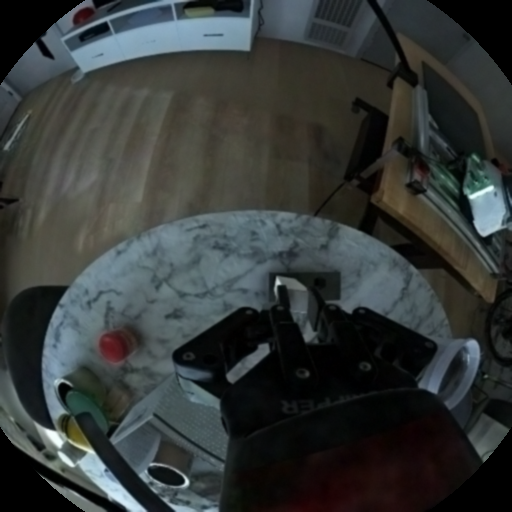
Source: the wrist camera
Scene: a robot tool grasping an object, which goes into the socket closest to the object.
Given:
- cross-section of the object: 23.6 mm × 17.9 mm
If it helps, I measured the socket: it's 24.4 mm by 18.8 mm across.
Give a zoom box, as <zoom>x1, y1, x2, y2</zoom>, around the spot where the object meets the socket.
<zoom>220, 240, 320, 340</zoom>
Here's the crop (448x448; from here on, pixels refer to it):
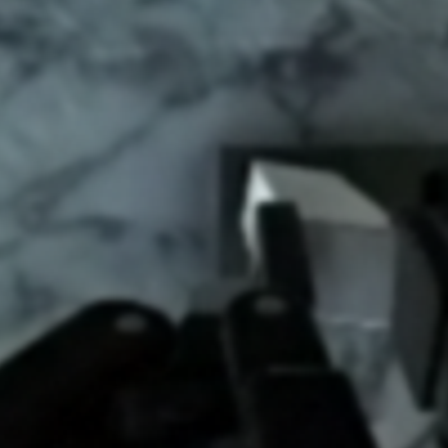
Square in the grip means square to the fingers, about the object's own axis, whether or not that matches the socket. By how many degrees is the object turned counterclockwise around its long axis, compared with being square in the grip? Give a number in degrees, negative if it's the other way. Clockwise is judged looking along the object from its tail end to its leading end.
-7
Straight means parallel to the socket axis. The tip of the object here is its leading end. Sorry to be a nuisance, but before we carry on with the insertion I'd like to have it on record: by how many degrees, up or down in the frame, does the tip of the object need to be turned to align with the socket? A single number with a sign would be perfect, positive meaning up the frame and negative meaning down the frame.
-5°
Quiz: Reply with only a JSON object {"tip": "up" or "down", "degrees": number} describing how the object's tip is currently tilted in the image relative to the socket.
{"tip": "up", "degrees": 5}
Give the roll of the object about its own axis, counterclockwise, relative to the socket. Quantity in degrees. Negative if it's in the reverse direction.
-9
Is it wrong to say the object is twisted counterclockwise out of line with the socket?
Yes
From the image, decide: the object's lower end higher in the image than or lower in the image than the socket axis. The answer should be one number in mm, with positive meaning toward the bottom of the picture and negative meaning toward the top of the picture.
0.4
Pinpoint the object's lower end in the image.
[289, 198]
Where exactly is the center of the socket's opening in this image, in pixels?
[285, 196]
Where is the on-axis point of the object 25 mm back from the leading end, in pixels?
[299, 212]
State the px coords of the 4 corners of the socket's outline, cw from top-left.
[242, 162], [328, 162], [327, 229], [242, 230]
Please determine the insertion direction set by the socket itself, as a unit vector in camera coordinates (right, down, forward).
[-0.07, 0.07, 1.00]
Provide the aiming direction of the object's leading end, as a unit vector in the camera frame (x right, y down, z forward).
[0.04, -0.01, 1.00]
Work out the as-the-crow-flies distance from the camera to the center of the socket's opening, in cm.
26.6 cm
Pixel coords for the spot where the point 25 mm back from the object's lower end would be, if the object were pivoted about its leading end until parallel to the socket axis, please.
[309, 204]
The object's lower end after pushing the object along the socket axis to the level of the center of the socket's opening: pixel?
[285, 197]
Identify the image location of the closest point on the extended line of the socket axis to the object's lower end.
[289, 197]
